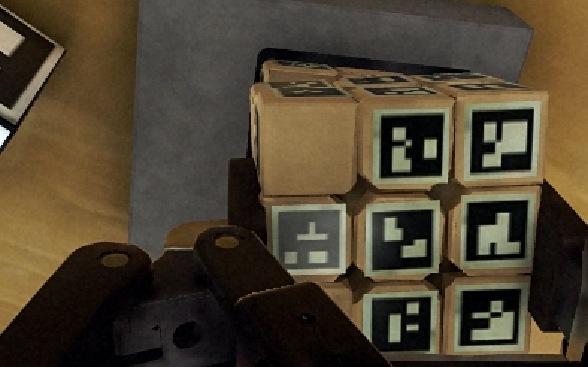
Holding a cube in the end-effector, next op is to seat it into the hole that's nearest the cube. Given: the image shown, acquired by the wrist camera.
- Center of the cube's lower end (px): [354, 172]
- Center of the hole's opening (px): [350, 158]
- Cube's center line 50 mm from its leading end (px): [391, 229]
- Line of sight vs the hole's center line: 28°
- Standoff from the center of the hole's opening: 10 mm
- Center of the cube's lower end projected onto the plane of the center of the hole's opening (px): [349, 155]
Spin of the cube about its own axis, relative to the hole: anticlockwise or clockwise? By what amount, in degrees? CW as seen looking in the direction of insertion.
Anticlockwise, 1°
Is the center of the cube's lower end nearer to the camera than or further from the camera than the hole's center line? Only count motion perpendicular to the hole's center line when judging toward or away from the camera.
Nearer
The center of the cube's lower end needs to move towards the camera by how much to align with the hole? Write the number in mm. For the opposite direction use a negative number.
-1
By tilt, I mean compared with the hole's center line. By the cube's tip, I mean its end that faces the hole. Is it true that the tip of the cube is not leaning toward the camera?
Yes
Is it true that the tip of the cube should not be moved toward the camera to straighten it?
No
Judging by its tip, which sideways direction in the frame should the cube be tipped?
Right
